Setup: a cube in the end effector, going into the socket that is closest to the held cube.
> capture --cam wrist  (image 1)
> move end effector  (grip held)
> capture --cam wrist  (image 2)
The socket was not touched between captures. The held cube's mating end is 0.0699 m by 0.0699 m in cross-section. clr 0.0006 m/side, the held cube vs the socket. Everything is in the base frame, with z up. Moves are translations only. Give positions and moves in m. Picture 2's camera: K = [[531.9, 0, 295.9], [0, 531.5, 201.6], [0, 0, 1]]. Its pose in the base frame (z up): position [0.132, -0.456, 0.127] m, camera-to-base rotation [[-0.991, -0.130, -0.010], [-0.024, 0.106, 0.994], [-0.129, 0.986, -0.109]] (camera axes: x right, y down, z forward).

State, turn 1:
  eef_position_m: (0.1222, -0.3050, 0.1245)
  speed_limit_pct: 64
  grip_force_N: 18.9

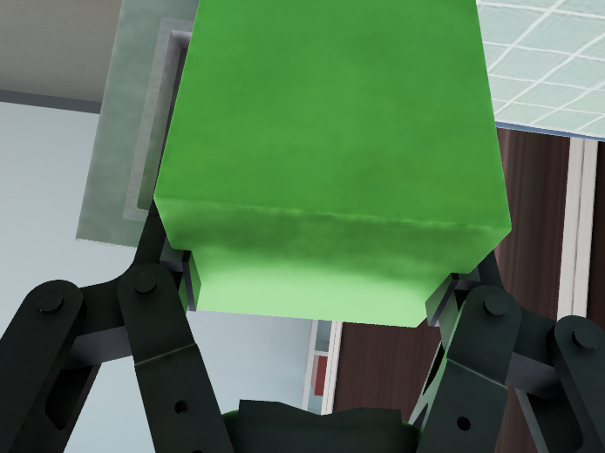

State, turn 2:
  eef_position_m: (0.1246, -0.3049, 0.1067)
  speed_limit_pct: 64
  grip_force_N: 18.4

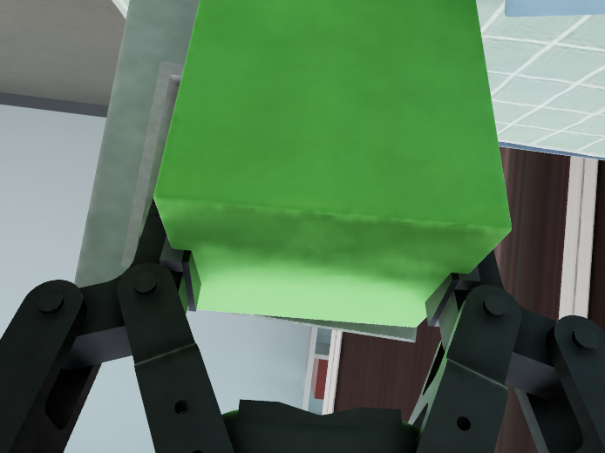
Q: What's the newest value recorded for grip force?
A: 18.4 N

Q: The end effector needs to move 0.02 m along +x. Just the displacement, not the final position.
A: (0.0200, 0.0000, 0.0000)
